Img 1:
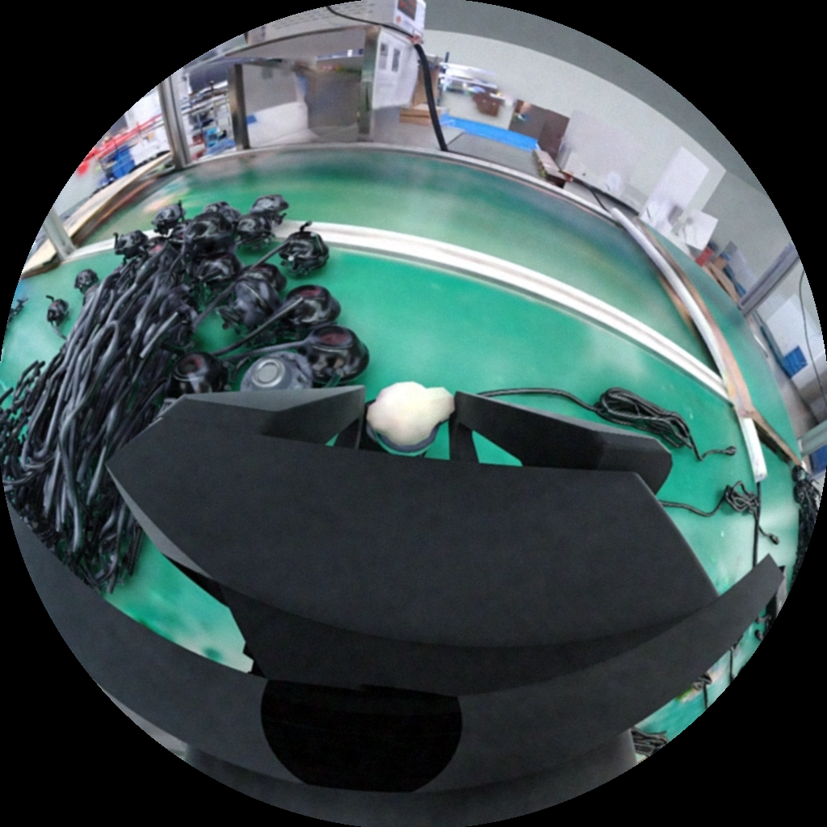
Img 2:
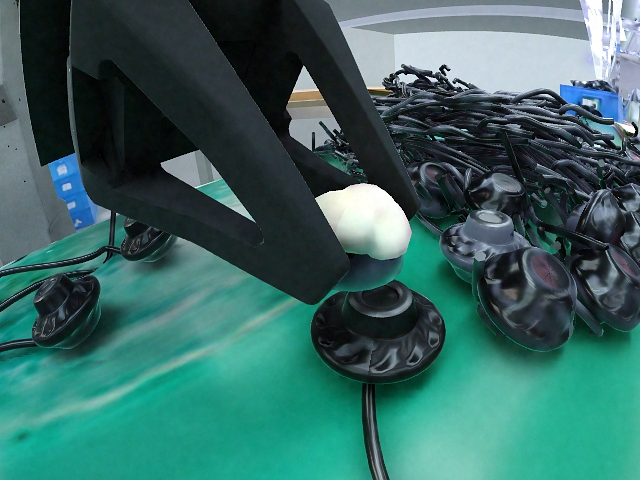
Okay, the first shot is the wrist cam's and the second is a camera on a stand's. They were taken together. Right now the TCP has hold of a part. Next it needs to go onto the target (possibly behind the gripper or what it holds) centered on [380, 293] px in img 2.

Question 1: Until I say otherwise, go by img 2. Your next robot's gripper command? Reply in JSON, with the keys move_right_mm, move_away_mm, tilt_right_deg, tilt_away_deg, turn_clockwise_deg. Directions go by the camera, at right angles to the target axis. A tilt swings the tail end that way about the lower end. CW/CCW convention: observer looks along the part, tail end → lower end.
{"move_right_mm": 7.5, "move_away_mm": 4.1, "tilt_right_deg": 1, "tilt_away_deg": -1, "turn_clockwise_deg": 0}
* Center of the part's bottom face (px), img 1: (405, 425)
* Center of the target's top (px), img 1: (387, 426)
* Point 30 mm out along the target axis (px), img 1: (390, 392)
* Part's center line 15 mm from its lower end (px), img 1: (409, 408)
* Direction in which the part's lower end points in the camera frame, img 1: [-0.11, 0.41, 0.90]
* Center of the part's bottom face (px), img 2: (352, 260)
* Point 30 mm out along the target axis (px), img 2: (383, 189)
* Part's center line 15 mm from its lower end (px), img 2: (350, 202)
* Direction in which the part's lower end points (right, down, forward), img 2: [0.08, 0.88, 0.46]
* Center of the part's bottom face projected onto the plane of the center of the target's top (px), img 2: (352, 302)
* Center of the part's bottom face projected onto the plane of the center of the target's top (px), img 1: (402, 437)
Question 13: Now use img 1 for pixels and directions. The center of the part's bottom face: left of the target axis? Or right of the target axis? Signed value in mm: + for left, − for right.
-7.5
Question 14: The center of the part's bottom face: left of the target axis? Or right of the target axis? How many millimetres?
Right, 7.5 mm
